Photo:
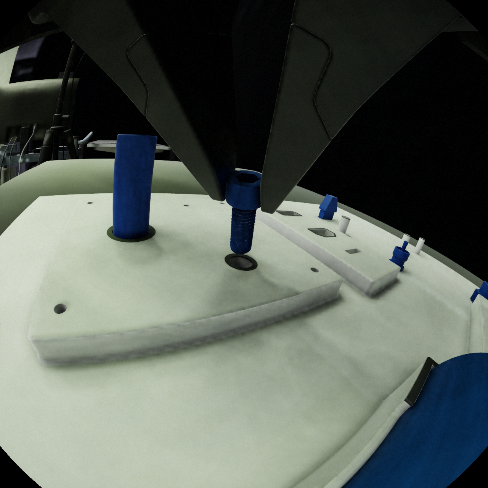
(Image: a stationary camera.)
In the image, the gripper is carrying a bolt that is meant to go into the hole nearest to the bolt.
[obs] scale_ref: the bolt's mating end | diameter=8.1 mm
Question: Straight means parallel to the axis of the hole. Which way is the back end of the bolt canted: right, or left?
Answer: It's canted left.
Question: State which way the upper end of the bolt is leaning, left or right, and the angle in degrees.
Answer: Left, 5 degrees
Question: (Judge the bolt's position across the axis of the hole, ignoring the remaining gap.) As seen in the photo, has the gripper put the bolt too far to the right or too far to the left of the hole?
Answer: It has put it too far to the left.
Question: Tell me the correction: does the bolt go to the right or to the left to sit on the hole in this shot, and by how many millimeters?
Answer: To the right, 1 millimeter
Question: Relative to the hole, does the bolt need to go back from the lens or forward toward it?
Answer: Forward toward the lens, 2 mm.
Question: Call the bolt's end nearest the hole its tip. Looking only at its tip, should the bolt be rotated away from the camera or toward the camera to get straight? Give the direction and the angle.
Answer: Toward the camera, 18°
